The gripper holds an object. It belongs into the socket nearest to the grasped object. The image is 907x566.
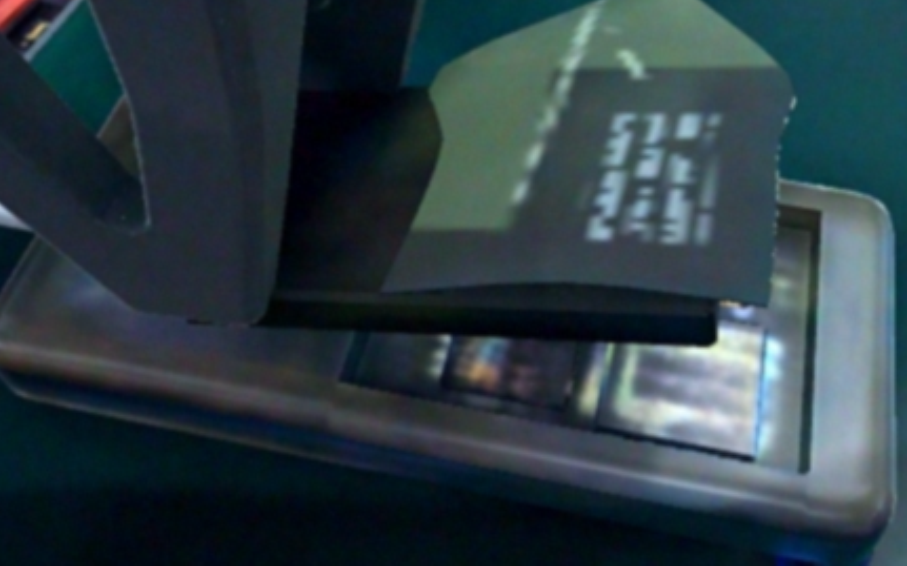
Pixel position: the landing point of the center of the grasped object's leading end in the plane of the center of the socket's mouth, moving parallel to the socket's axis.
(487, 324)
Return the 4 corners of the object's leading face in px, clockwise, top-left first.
(309, 118), (736, 117), (717, 353), (184, 328)
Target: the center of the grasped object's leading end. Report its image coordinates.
(478, 216)
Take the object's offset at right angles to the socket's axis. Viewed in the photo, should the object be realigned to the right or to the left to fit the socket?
Right
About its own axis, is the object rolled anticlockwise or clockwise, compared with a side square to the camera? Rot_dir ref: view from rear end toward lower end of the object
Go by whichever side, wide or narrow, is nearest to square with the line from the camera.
Clockwise
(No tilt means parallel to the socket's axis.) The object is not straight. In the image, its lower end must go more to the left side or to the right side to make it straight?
left
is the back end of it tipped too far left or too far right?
left
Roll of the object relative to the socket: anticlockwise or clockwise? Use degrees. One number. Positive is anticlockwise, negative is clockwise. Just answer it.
+1.8
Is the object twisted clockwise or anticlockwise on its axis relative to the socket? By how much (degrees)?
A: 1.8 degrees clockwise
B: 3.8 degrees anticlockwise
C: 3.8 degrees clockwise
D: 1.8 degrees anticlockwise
D
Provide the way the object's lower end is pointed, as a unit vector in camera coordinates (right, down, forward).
[0.14, 0.82, 0.56]
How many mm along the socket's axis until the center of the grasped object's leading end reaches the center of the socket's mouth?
24 mm
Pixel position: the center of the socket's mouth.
(594, 291)
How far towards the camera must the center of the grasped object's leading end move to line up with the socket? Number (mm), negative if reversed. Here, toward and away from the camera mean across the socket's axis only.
-5
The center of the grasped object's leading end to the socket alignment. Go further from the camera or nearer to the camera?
Further
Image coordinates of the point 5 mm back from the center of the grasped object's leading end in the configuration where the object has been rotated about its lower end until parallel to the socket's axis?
(476, 189)
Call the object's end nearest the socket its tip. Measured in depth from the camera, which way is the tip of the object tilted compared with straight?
Toward the camera
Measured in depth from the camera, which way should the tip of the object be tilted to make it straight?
Away from the camera
